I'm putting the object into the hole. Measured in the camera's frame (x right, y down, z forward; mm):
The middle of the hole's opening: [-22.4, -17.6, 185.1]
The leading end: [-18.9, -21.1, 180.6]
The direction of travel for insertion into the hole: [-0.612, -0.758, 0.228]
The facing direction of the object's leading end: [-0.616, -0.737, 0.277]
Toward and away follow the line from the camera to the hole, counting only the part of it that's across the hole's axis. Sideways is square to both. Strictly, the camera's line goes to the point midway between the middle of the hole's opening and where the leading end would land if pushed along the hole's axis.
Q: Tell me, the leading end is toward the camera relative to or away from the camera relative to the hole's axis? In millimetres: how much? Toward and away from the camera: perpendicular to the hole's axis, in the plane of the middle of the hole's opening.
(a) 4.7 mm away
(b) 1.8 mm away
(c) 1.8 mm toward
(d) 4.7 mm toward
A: d
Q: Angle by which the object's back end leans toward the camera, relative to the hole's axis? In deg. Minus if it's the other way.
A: 3
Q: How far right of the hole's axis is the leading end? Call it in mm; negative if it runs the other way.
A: 4.9
